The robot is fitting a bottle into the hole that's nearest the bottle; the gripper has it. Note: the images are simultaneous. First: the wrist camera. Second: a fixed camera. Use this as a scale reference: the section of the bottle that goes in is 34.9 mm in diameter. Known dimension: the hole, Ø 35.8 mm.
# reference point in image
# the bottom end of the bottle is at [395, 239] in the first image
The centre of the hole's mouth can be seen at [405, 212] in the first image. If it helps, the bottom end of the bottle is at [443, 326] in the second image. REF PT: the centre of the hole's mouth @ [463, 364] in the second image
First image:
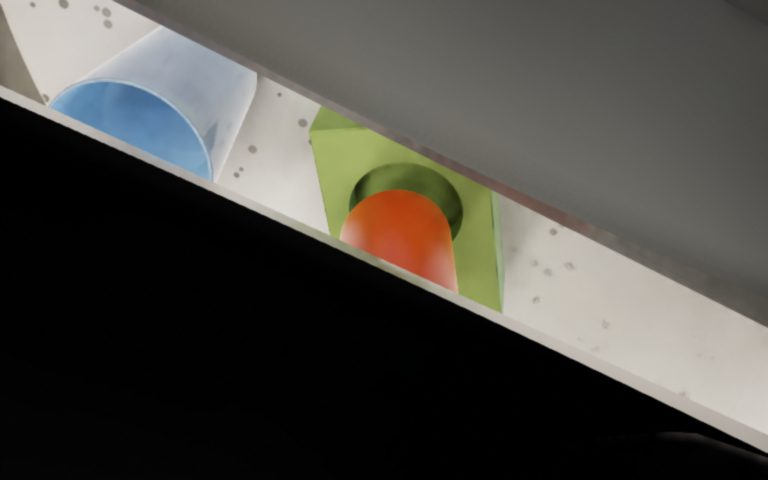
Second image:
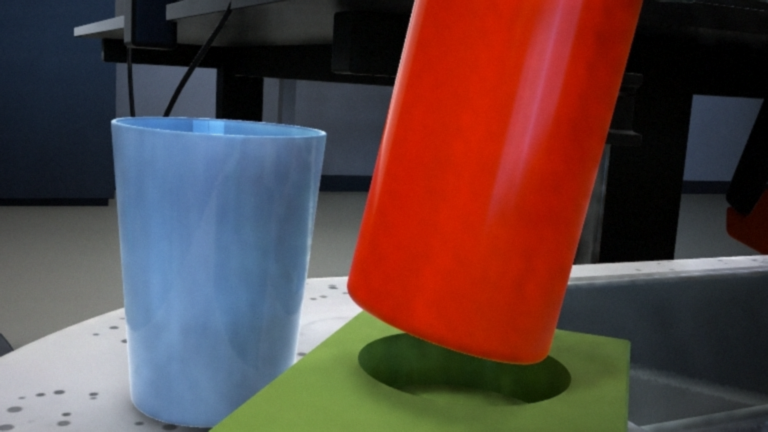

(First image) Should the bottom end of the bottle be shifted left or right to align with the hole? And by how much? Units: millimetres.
right, 1.1 mm
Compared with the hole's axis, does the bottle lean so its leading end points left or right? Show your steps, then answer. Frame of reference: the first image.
Leading end at [395, 239]
10 mm back along its center line: [397, 253]
If it were straight, that would be at [391, 257]
The difference has a component of 5.0 px right
At about 3.36 px/mm, that's 5.0 / 3.36 = 1.5 mm
Its rear end leans asin(1.5 / 10) = 9° that way, so its leading end points left
Answer: left
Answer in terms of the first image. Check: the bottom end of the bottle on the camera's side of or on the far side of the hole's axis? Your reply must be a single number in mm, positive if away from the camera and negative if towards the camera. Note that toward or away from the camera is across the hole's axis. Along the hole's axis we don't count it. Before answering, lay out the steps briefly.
The first image: leading end at [395, 239], hole at [405, 212]
The second image: leading end at [443, 326], hole at [463, 364]
Let g be the gap along the axis, d the offset away from the first image's camera, and s the offset to the right in the first image
s ≈ -1.1 mm
In the first image it looks 8.9 mm out along the axis: 0.53 g + 0.85 d = 8.9
In the second image it looks 5.7 mm out along the axis: 0.94 g - 0.29 d - 0.16 s = 5.7
Solving: g = 7.6 mm, d = 5.7 mm
Answer: +5.7
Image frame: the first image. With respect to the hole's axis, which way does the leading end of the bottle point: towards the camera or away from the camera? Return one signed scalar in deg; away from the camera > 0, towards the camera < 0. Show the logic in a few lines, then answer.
Leading end at [395, 239]
10 mm back along its center line: [397, 253]
If it were straight, that would be at [391, 257]
The difference has a component of 5.5 px towards the camera
At about 2.74 px/mm, that's 5.5 / 2.74 = 2.0 mm
Its rear end leans asin(2.0 / 10) = 12° that way, so its leading end points away from the camera
Answer: +12
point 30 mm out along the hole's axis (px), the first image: [392, 267]
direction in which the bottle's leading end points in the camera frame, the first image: [-0.04, -0.40, 0.91]
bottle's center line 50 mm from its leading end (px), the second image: [542, 28]
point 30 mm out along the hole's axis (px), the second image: [479, 188]
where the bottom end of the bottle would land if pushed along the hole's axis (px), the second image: [440, 370]
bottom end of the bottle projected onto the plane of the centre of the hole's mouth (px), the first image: [398, 226]
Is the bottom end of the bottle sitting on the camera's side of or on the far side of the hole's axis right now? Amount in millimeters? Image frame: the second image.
camera's side, 4.5 mm
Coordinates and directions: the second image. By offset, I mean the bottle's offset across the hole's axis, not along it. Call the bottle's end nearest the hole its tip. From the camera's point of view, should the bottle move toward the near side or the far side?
Toward the far side.
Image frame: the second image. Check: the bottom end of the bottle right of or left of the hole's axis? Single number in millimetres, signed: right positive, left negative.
-3.7
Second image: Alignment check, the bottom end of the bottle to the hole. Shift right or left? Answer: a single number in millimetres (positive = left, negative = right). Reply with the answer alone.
-3.7
